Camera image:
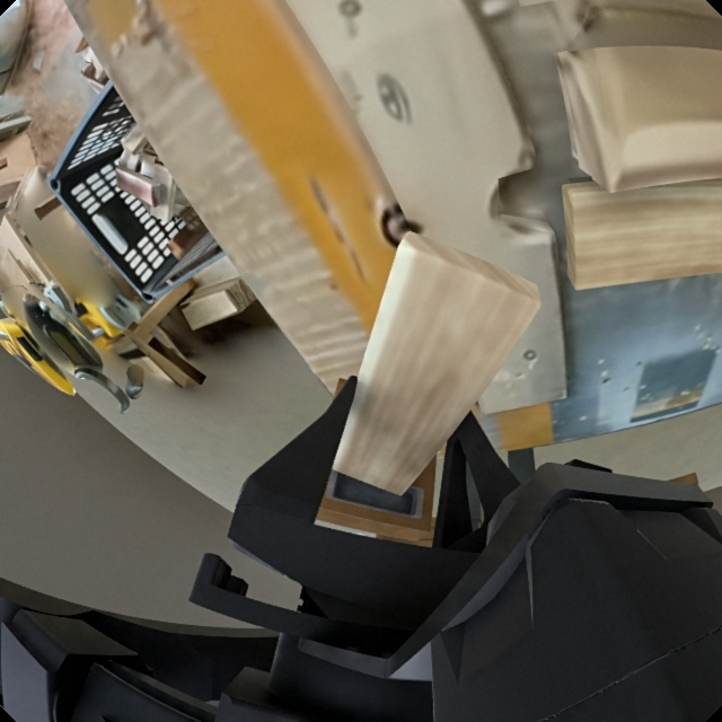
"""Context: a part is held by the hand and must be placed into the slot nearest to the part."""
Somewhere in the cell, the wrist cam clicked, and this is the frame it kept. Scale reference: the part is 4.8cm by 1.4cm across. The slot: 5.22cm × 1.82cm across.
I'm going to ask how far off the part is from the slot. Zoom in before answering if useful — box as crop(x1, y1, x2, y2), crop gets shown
crop(230, 180, 610, 560)
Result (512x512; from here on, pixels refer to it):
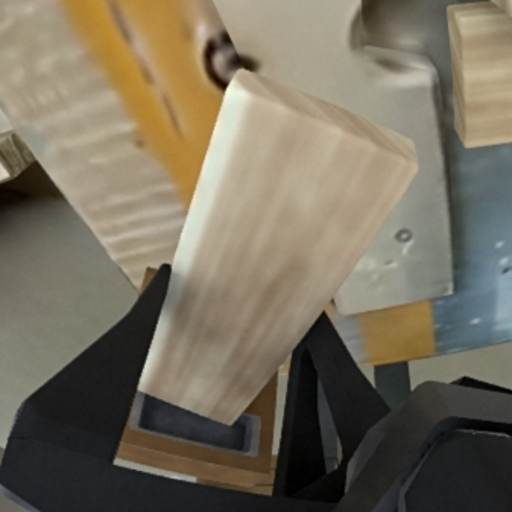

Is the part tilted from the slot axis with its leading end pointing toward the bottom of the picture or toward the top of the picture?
Down

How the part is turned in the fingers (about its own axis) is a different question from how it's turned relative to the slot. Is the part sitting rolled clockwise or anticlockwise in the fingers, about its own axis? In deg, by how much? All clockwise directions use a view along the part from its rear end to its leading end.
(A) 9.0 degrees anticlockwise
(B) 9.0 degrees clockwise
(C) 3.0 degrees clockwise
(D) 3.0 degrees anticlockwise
B

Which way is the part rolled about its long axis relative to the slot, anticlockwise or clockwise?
Clockwise

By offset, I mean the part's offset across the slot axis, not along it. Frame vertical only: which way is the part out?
Toward the top

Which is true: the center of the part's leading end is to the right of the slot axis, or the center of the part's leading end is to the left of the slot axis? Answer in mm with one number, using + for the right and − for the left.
-5

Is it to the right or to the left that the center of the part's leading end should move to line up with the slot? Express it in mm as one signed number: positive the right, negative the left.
+5
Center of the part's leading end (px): (186, 396)
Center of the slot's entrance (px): (197, 423)
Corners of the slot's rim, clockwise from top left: (145, 391), (253, 417), (249, 453), (137, 427)
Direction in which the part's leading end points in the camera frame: [-0.21, 0.68, 0.71]
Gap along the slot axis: 1 mm
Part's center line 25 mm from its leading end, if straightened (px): (200, 373)
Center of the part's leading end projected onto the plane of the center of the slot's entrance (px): (186, 397)
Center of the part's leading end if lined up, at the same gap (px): (198, 422)
